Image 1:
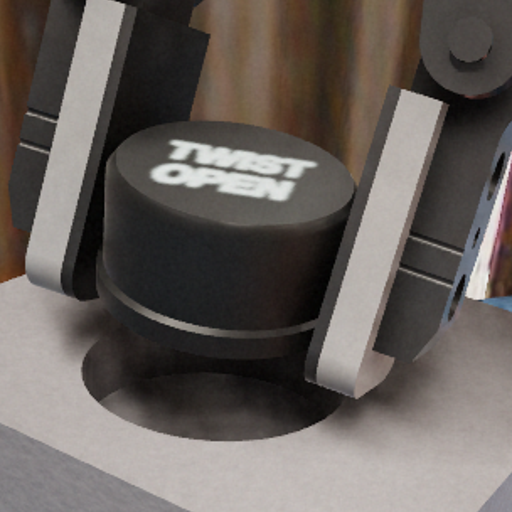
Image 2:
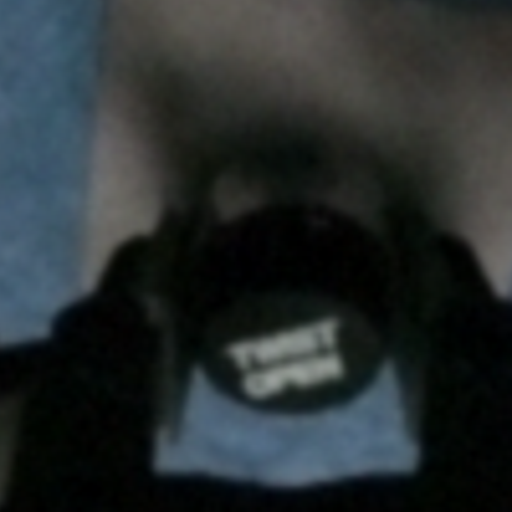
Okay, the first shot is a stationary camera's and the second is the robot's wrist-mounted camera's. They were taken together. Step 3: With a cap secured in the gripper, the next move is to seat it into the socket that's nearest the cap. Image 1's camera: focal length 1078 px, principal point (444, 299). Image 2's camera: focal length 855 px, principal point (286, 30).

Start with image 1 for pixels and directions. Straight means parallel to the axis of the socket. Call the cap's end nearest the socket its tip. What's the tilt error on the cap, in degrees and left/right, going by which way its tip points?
2° left
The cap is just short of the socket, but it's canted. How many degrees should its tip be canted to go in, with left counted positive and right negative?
-2°
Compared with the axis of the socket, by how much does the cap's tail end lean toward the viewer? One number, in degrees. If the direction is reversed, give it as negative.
7
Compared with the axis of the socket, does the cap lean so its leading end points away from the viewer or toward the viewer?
away
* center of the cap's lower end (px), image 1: (226, 287)
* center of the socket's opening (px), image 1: (218, 370)
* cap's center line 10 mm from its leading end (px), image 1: (235, 220)
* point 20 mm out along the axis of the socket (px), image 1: (229, 234)
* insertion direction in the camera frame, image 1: [-0.16, 0.90, 0.40]
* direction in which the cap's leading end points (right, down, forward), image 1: [-0.20, 0.84, 0.49]
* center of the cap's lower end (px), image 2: (294, 274)
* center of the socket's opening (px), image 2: (298, 228)
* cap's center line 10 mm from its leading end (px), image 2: (293, 321)
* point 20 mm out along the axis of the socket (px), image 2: (289, 305)
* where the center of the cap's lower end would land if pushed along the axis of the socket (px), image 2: (299, 228)
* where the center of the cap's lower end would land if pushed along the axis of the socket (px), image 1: (219, 371)
